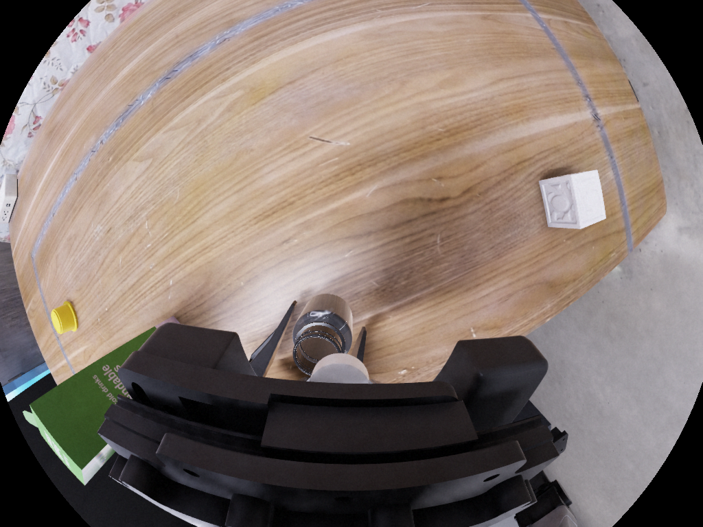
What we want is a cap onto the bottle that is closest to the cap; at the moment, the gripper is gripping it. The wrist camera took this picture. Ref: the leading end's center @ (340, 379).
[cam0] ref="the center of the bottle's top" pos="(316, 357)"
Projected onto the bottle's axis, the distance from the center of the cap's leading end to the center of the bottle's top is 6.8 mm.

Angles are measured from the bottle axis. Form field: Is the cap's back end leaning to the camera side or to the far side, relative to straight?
The back end leans 11° to the camera side.
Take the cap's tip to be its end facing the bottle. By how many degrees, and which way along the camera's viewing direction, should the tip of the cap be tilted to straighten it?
11° toward the camera
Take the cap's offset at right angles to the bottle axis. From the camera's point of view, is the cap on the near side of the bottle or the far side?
The far side.
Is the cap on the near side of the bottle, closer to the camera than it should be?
No
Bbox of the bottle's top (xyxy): [292, 335, 341, 377]
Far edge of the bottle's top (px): (314, 377)
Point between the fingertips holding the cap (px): (337, 383)
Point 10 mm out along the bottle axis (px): (314, 365)
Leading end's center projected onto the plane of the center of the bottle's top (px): (340, 373)
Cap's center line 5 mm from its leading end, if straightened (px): (339, 383)
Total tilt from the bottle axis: 11 degrees
